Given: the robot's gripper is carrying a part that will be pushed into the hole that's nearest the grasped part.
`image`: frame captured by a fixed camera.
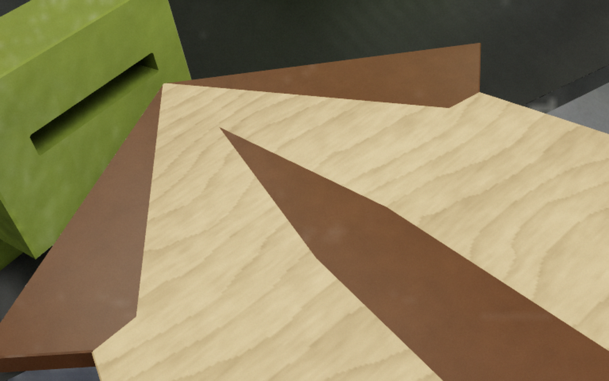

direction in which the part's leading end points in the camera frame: [-0.63, -0.49, 0.60]
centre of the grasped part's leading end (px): (165, 91)
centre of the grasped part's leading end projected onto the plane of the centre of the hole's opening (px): (93, 69)
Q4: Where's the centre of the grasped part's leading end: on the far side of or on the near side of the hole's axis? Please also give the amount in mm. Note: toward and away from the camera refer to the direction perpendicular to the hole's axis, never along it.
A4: near side, 5.1 mm
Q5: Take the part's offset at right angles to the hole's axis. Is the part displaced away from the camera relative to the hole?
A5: No
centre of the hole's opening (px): (99, 101)
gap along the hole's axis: 28.5 mm
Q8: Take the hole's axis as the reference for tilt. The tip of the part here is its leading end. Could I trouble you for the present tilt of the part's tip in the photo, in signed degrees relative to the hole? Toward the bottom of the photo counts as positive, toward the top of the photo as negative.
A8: -14.0°
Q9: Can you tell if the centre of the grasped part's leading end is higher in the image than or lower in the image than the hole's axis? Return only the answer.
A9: higher
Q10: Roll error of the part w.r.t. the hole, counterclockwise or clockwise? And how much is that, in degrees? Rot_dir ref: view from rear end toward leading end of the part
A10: counterclockwise, 1.1°
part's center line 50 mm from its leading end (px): (288, 189)
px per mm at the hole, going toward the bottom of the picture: 3.6
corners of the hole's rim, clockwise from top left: (29, 136), (152, 51), (159, 71), (39, 156)
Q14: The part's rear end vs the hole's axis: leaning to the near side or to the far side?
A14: near side
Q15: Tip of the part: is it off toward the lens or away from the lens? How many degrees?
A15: Away from the lens, 7.8°
